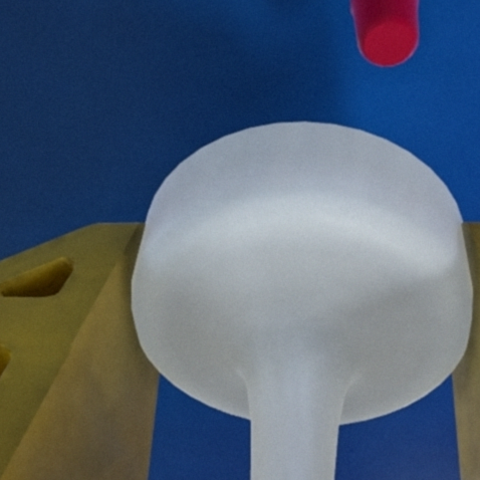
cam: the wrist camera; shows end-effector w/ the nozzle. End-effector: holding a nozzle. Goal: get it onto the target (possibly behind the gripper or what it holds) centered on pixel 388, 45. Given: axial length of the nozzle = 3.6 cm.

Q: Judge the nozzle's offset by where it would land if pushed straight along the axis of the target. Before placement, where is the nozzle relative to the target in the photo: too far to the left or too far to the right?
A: It's too far to the left.
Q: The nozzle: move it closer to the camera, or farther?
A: Closer
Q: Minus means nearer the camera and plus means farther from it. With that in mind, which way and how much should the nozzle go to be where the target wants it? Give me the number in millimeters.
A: -5.9 mm
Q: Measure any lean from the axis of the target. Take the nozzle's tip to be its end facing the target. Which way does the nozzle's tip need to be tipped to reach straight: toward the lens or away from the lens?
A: Toward the lens, by 2°.
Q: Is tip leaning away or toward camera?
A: away
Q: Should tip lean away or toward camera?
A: toward
